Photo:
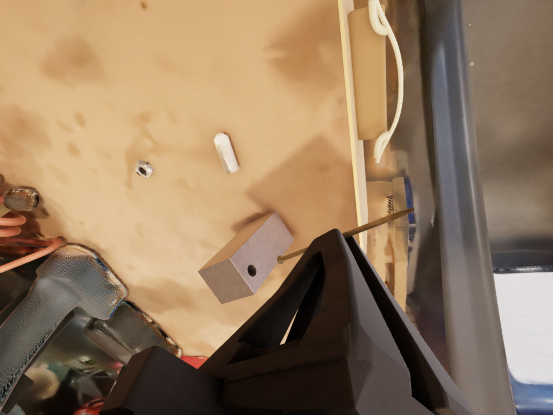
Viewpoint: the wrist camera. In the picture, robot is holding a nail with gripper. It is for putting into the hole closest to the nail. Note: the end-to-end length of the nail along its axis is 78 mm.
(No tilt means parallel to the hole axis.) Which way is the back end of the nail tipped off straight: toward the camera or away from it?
The back end is tipped toward the camera.
